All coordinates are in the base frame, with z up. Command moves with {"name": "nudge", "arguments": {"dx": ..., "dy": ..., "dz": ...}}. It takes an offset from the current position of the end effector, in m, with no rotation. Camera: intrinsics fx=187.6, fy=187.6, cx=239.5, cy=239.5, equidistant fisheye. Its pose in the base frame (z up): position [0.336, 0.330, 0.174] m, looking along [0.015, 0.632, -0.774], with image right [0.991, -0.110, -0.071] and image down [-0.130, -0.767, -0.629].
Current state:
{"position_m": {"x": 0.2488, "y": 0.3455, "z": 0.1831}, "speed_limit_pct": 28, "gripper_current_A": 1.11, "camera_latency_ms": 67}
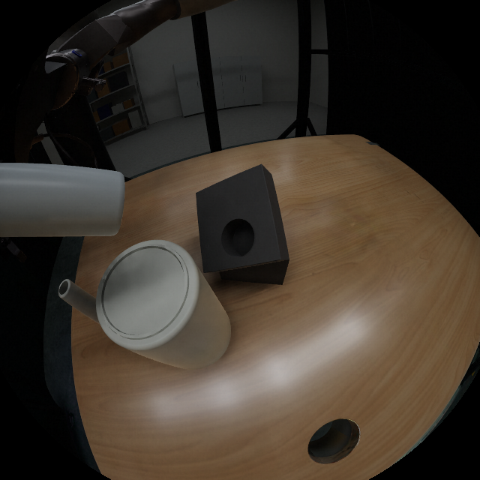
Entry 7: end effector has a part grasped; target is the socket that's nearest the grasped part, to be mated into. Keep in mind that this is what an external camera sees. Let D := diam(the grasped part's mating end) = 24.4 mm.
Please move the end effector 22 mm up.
{"name": "nudge", "arguments": {"dx": 0.0000, "dy": 0.0000, "dz": 0.0220}}
